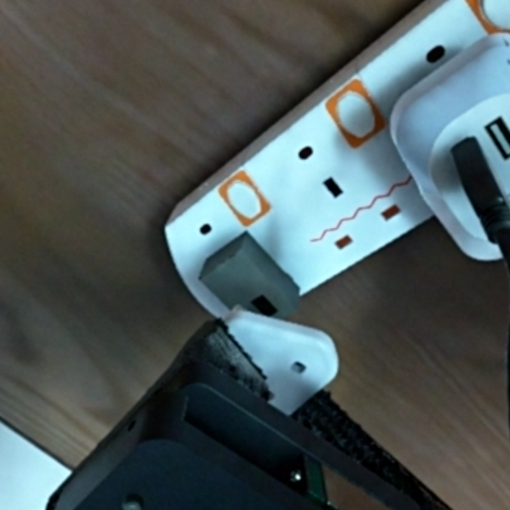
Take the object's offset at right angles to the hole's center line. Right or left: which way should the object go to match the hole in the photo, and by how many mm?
Right, 8 mm
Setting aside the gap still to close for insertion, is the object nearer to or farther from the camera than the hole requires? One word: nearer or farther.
nearer
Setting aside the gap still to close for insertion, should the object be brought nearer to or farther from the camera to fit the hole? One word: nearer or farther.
farther
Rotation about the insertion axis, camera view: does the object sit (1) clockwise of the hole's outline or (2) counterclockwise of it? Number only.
2
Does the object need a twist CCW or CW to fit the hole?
It needs a 14.6° twist CW.
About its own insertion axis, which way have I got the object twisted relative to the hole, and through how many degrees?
Counterclockwise, through 14.6 degrees.
